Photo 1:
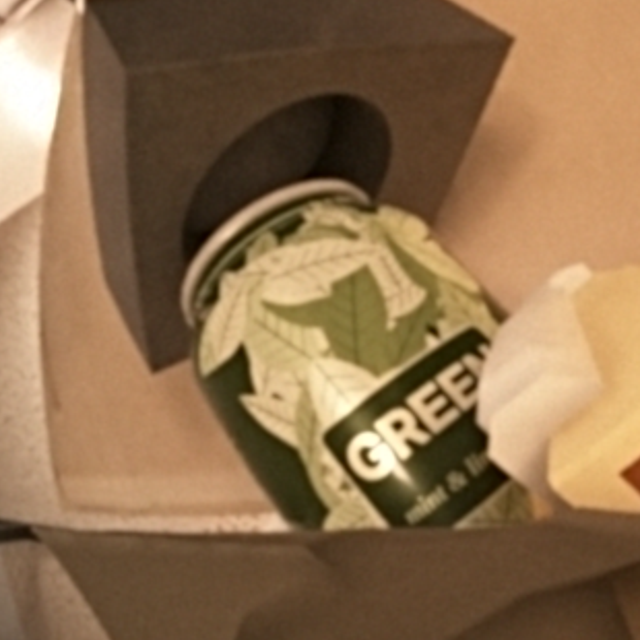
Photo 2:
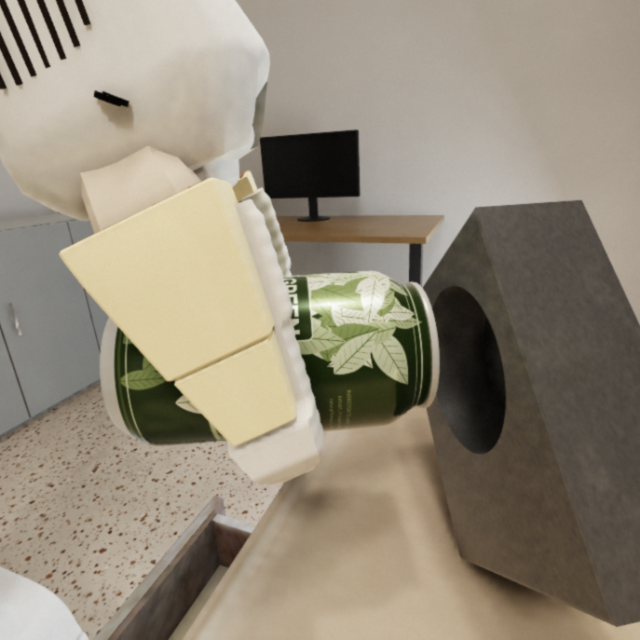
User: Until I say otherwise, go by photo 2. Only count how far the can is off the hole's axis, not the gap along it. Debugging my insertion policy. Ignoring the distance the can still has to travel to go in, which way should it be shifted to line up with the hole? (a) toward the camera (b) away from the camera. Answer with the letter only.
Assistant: a

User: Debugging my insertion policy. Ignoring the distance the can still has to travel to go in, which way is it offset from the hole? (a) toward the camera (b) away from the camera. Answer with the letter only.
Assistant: b

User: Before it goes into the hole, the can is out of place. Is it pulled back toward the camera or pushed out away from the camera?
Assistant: Pushed out

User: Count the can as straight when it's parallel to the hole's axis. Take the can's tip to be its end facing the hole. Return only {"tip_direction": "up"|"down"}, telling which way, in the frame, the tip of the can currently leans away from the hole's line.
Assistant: {"tip_direction": "down"}

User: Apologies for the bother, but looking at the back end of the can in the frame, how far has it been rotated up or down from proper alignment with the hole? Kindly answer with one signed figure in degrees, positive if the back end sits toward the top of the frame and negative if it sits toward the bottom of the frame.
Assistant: +2°

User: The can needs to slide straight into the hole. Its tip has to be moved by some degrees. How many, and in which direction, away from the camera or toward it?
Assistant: 3 degrees, away from the camera.

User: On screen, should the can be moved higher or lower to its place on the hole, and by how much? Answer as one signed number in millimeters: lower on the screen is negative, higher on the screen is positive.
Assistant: -12.0 mm

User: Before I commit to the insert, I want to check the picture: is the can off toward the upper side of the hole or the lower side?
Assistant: It's off toward the upper side in the picture.

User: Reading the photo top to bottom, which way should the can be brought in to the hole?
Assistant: Toward the bottom
